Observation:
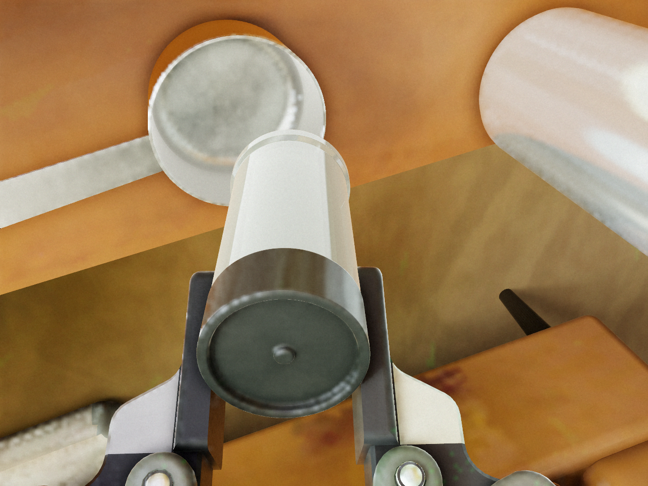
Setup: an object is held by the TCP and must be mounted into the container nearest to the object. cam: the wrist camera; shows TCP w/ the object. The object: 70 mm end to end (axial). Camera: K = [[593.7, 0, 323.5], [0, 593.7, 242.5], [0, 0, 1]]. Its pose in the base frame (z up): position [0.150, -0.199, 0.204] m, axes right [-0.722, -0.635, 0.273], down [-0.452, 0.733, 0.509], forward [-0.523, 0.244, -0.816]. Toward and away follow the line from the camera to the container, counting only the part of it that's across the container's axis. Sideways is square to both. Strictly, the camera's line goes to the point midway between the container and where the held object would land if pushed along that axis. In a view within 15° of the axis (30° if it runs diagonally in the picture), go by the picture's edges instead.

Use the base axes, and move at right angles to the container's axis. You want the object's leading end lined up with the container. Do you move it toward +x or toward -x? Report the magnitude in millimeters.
+x, 13 mm
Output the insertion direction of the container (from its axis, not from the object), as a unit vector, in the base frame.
[0.00, 0.00, -1.00]
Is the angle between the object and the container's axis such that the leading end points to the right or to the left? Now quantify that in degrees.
Right, 13.5°
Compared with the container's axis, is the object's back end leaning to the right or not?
No
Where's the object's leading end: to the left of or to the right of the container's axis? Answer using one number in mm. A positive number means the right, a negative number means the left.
6
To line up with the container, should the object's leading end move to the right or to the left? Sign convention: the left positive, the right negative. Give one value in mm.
6
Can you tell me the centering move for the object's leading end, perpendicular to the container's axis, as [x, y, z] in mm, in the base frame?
[12.7, 0.0, 0.0]
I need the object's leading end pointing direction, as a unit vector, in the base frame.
[-0.17, -0.17, -0.97]
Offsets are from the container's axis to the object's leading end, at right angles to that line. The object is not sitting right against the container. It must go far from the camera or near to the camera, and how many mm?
Near to the camera, by 11 mm.
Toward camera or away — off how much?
11 mm away from the camera.
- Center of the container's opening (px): (240, 127)
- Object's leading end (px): (290, 184)
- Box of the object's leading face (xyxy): [231, 129, 348, 233]
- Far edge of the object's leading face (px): (312, 230)
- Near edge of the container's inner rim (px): (199, 47)
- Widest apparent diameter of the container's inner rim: 173 px
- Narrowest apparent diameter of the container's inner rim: 165 px
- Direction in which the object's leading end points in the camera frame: [-0.03, -0.54, 0.84]
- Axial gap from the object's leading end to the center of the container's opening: 25 mm
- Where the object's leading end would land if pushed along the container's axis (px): (272, 149)
